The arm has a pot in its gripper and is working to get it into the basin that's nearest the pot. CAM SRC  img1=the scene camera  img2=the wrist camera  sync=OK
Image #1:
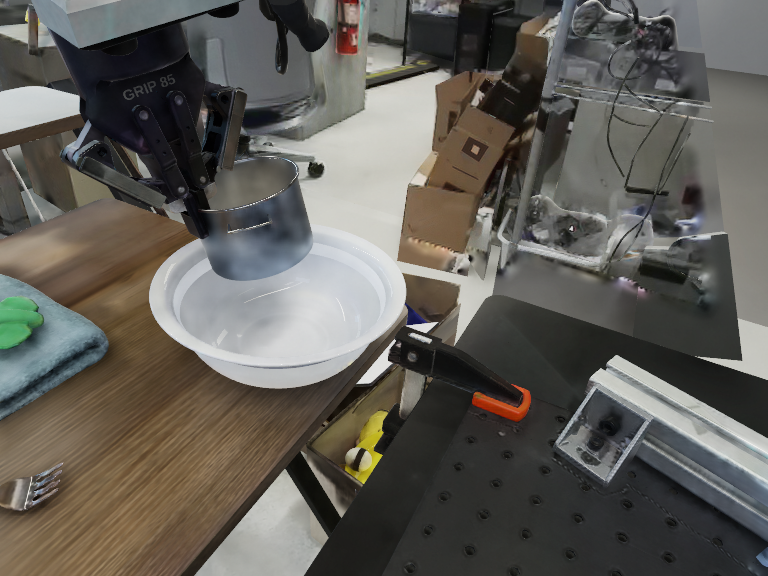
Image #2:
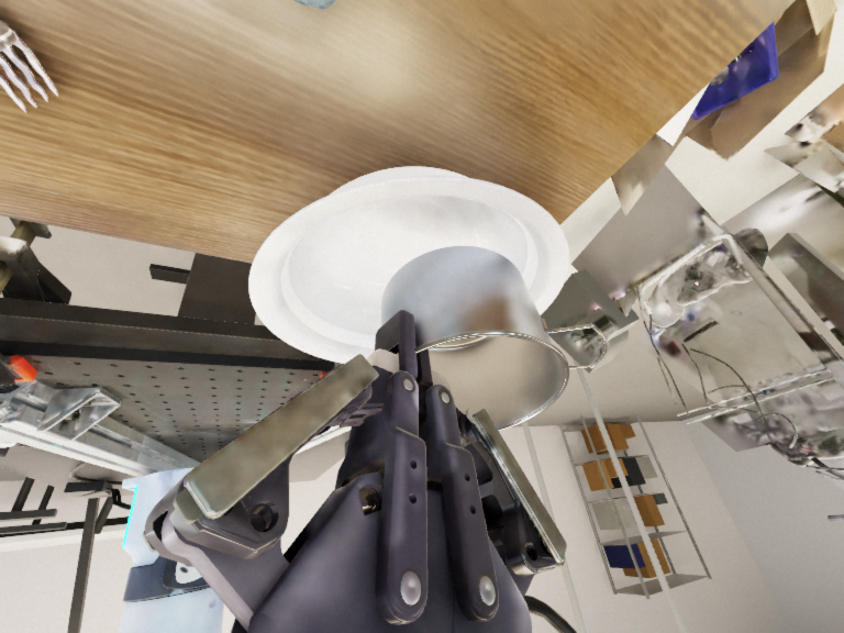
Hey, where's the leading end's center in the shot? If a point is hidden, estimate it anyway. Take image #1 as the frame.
[263, 250]
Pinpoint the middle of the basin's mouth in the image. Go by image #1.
[284, 282]
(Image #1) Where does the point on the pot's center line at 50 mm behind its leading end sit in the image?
[246, 199]
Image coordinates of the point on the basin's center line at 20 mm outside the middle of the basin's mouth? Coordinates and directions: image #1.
[284, 262]
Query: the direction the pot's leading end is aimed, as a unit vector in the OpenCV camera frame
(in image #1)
[0.15, 0.80, 0.58]
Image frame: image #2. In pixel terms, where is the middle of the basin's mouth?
[412, 308]
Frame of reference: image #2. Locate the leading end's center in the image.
[452, 304]
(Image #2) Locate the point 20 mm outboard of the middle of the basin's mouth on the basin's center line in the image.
[415, 333]
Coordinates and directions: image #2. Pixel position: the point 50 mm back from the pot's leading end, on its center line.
[466, 369]
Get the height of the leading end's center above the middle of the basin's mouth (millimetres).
14.4 mm
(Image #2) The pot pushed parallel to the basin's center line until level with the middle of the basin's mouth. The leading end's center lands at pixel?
[449, 286]
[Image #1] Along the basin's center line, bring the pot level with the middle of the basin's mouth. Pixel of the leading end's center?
[263, 265]
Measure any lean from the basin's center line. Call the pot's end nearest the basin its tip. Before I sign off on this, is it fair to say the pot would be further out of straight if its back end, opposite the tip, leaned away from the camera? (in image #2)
No
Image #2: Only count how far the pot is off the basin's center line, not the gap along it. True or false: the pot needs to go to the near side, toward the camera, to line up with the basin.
False
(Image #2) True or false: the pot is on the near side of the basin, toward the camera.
True
